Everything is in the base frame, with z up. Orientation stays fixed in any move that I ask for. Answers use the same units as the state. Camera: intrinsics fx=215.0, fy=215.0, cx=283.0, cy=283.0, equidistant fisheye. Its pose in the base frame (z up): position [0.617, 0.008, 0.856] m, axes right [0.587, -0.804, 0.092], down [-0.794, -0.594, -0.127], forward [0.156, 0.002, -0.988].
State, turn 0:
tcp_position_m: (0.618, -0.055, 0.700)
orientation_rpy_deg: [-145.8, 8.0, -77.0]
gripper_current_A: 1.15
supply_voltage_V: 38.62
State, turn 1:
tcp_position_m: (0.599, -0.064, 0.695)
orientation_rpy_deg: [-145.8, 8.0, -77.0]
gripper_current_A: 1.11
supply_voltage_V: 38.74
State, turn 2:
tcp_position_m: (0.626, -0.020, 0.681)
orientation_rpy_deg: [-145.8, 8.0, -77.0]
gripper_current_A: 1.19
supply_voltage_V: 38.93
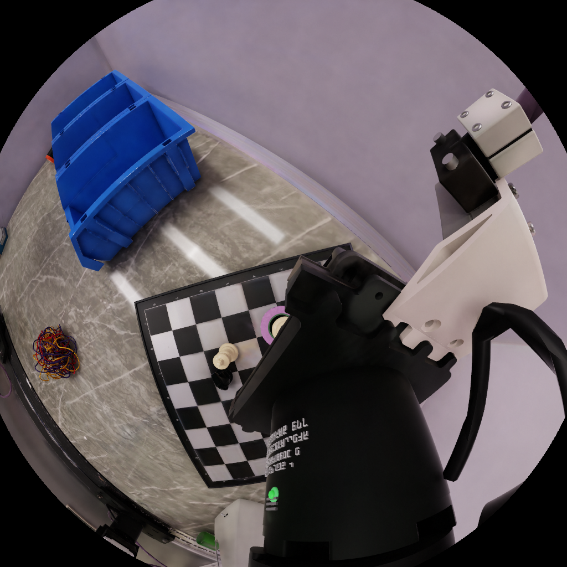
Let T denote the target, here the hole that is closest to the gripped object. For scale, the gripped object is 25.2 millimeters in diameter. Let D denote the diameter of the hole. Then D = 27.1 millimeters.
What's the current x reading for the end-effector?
0.626 m
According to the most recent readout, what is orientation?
[-145.8, 8.0, -77.0]
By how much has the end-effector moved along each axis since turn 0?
(0.008, 0.035, -0.019)
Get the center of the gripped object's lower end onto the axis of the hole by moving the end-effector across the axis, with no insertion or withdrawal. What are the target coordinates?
(0.626, -0.020, 0.681)
